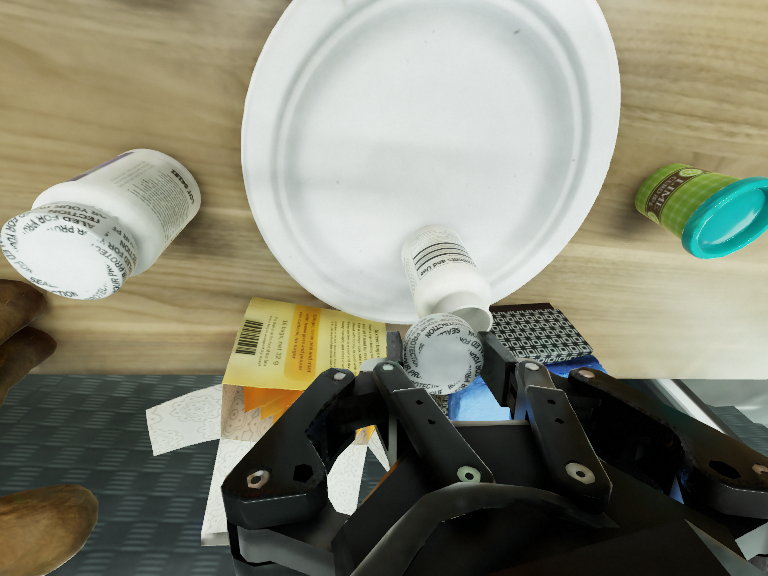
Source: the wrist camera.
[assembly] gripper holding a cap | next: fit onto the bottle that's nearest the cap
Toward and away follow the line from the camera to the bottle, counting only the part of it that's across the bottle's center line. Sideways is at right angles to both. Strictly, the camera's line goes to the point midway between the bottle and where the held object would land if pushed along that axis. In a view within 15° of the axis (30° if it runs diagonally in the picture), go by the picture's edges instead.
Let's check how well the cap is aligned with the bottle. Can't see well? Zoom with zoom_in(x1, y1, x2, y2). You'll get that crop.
zoom_in(330, 260, 540, 470)
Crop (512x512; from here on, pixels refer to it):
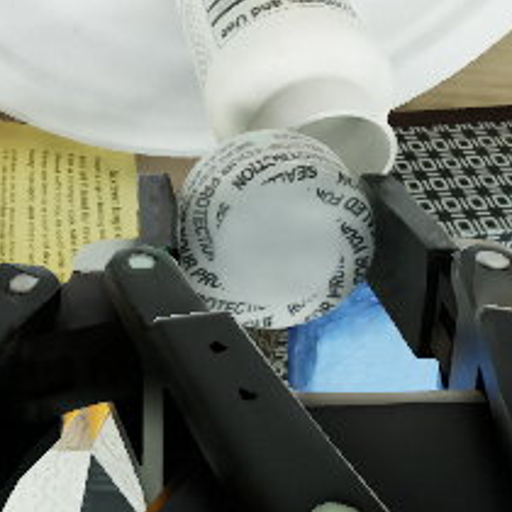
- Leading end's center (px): (266, 207)
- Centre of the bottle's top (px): (328, 163)
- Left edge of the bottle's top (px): (260, 187)
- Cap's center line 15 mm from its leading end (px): (278, 243)
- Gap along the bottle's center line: 7 mm
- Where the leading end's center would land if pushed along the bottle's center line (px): (258, 185)

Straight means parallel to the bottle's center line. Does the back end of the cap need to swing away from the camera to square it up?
Yes

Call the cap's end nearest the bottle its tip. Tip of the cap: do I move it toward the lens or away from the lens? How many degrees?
Toward the lens, 20.0°

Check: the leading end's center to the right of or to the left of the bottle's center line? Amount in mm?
Left, 16 mm

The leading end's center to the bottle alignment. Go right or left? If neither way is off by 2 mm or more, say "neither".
Right
